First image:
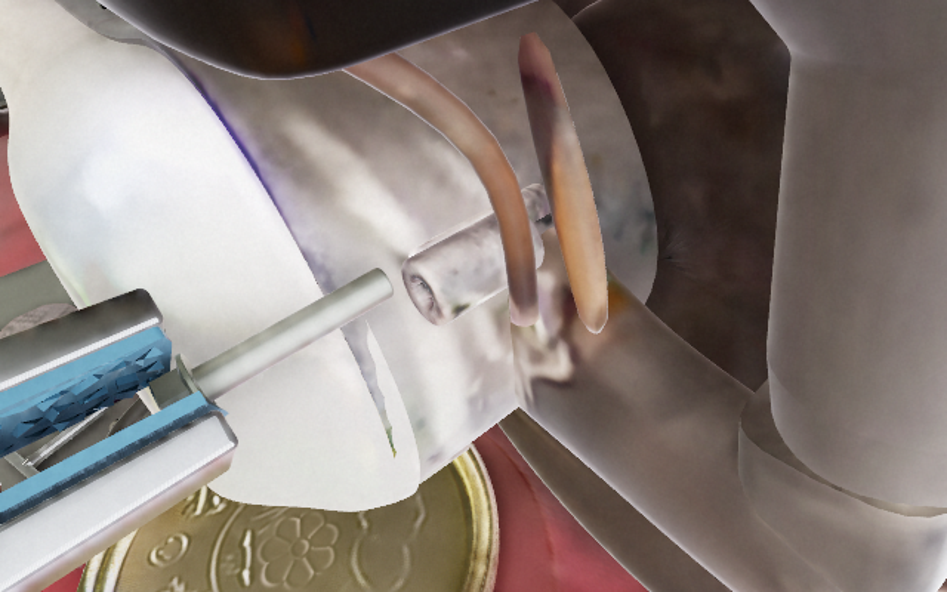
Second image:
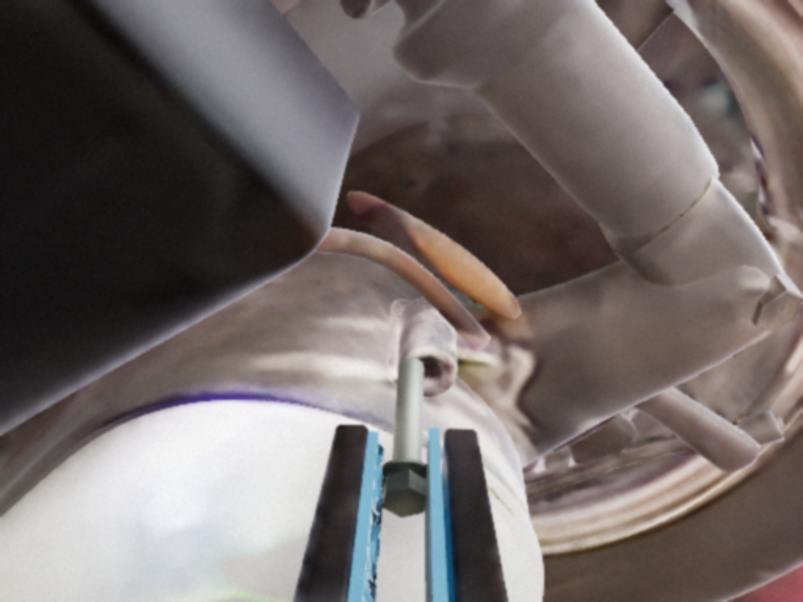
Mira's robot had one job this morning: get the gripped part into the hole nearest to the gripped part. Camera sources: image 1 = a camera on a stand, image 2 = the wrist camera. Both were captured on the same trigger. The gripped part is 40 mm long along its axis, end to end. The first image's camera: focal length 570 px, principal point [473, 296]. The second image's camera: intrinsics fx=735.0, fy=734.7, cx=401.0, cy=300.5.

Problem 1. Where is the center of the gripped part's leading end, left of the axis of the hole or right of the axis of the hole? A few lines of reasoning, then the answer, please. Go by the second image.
Leading end at [411, 366], hole at [427, 373]
Gap along the axis ≈ 7.1 mm
Pushed straight in, it lands at [412, 349]
Its miss has a component of 15.7 px left
Scale that way ≈ 4.11 px/mm
Offset = 15.7 / 4.11 = 3.8 mm
Answer: left

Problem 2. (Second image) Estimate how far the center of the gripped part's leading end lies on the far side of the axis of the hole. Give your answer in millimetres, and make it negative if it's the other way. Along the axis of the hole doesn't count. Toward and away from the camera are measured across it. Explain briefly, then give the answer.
The second image: leading end at [411, 366], hole at [427, 373]
The first image: leading end at [386, 280], hole at [422, 294]
Let g be the gap along the axis, d the offset away from the second image's camera, and s the offset to the right in the second image
s ≈ -3.8 mm
In the second image it looks -1.6 mm out along the axis: 0.58 g + 0.82 d + 0.01 s = -1.6
In the first image it looks 4.4 mm out along the axis: 0.93 g + 0.36 d - 0.07 s = 4.4
Solving: g = 7.1 mm, d = -7.0 mm
Answer: -7.0

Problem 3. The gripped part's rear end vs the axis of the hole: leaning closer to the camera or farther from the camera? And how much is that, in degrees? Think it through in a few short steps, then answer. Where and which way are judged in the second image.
Leading end at [411, 366]
30 mm back along its center line: [406, 463]
If it were straight, that would be at [405, 452]
The difference has a component of 11.8 px farther from the camera
At about 3.85 px/mm, that's 11.8 / 3.85 = 3.1 mm
Its rear end leans asin(3.1 / 30) = 6° that way, so its leading end points closer to the camera
Answer: farther, 6 deg
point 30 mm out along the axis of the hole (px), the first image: [277, 373]
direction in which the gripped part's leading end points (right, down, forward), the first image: [0.80, -0.49, 0.35]
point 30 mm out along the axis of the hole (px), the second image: [424, 456]
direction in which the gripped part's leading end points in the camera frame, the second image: [0.04, -0.58, 0.81]
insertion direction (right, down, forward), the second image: [0.05, -0.49, 0.87]
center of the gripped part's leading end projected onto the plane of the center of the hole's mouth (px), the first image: [419, 263]

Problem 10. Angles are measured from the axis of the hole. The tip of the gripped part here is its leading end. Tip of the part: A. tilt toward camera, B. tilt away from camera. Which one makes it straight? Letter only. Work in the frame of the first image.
B

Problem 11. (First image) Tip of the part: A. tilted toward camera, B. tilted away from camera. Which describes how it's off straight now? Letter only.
A
